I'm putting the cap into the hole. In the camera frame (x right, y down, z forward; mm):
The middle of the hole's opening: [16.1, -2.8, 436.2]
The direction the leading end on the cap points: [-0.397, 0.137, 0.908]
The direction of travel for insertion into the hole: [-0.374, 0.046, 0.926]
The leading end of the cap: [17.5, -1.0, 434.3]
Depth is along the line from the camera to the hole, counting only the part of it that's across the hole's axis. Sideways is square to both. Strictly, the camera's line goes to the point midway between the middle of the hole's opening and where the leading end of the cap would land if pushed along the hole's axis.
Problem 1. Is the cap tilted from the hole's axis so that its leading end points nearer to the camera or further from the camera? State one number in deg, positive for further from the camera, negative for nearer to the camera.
-2

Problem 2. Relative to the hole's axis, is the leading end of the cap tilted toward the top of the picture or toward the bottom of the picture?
Down

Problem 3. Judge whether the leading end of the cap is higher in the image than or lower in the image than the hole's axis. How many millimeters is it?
Lower, 1.9 mm
